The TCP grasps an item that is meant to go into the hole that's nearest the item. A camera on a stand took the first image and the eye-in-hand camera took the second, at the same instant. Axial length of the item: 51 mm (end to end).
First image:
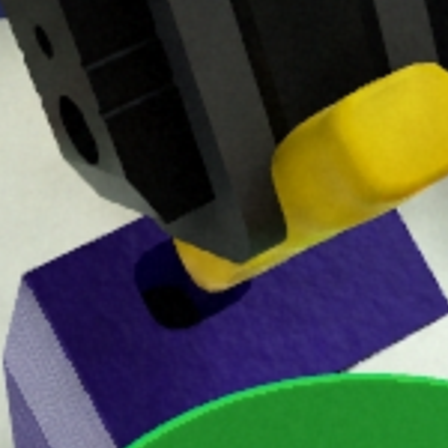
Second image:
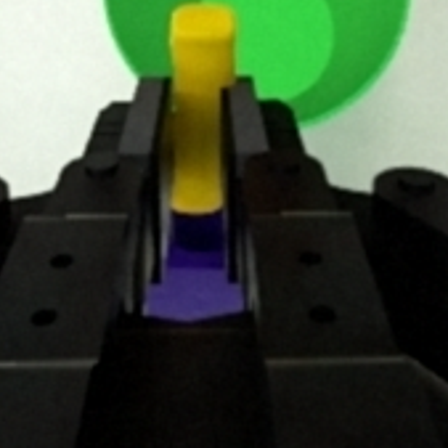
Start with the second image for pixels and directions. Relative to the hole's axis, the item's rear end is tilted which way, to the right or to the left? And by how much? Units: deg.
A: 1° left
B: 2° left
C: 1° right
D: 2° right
B
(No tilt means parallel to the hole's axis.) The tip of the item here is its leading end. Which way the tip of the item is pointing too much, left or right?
It points too much to the right.
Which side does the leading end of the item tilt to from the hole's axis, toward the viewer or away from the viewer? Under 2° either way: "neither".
Toward
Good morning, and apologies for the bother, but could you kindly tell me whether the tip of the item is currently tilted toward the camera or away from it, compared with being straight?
Toward
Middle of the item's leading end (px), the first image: (226, 242)
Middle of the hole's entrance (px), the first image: (193, 276)
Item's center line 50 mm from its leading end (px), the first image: (405, 125)
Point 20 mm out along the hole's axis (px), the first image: (226, 231)
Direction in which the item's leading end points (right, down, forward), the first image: [-0.32, 0.11, 0.94]
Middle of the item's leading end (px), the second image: (195, 197)
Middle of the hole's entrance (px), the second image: (199, 229)
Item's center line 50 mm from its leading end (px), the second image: (202, 24)
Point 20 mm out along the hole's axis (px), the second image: (204, 180)
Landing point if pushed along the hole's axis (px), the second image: (193, 228)
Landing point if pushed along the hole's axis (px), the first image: (204, 271)
